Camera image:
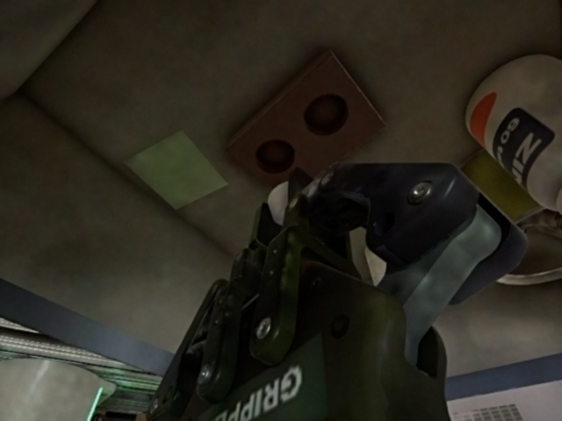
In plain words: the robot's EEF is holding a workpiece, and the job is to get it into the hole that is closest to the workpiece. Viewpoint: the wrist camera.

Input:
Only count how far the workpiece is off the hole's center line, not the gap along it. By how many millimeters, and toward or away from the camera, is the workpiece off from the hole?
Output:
3 mm away from the camera.
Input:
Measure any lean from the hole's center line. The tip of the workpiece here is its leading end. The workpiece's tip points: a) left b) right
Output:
a
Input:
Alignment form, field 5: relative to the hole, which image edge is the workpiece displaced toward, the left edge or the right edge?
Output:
Right edge
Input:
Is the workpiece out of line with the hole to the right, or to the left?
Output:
right
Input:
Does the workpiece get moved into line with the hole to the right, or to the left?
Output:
left
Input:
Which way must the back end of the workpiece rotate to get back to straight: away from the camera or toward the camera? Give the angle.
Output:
Toward the camera, 6.1°
